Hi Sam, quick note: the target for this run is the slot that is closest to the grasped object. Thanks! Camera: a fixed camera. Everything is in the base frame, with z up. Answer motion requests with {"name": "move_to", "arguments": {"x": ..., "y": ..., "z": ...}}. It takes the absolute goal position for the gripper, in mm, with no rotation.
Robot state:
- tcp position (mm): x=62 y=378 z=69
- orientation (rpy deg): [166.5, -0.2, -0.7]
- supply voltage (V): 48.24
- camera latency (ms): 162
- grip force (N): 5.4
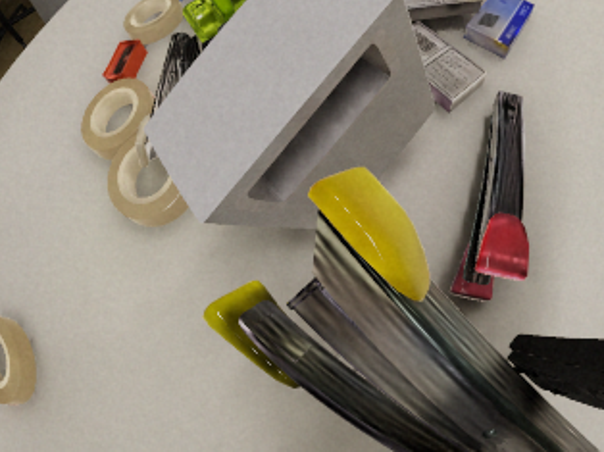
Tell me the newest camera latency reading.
162 ms
